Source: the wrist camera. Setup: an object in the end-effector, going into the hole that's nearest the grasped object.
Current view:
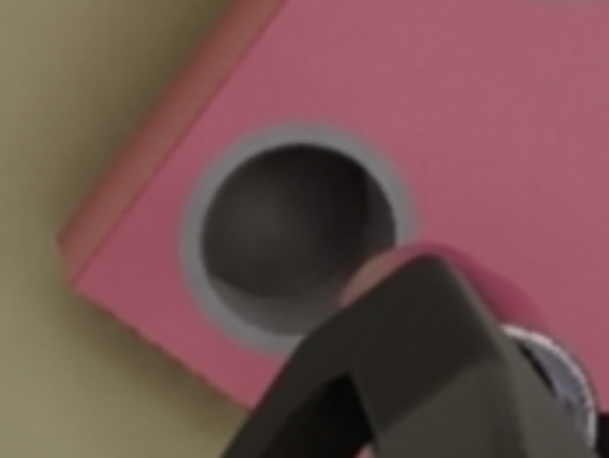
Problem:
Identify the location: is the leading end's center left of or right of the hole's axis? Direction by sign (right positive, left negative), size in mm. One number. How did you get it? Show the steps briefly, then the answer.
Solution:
Leading end at (418, 322), hole at (298, 240)
Gap along the axis ≈ 24.8 mm
Pushed straight in, it lands at (368, 256)
Its miss has a component of 69.5 px right
Scale that way ≈ 10.76 px/mm
Offset = 69.5 / 10.76 = 6.5 mm
=> 6.5
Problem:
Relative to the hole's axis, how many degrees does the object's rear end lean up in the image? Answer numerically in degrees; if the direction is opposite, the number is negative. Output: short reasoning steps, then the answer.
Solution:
Leading end at (418, 322)
10 mm back along its center line: (444, 364)
If it were straight, that would be at (441, 353)
The difference has a component of 11.3 px down in the image
At about 12.09 px/mm, that's 11.3 / 12.09 = 0.9 mm
Its rear end leans asin(0.9 / 10) = 5° that way, so its leading end points up in the image
=> -5
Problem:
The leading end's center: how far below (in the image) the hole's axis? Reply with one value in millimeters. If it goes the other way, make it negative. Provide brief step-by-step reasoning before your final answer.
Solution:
Leading end at (418, 322), hole at (298, 240)
Gap along the axis ≈ 24.8 mm
Pushed straight in, it lands at (368, 256)
Its miss has a component of 17.6 px down in the image
Scale that way ≈ 10.6 px/mm
Offset = 17.6 / 10.6 = 1.7 mm
=> 1.7
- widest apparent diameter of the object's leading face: 172 px
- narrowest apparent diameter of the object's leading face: 157 px
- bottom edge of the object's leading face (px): (415, 402)
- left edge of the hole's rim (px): (200, 243)
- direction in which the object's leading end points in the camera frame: [-0.15, -0.29, 0.95]
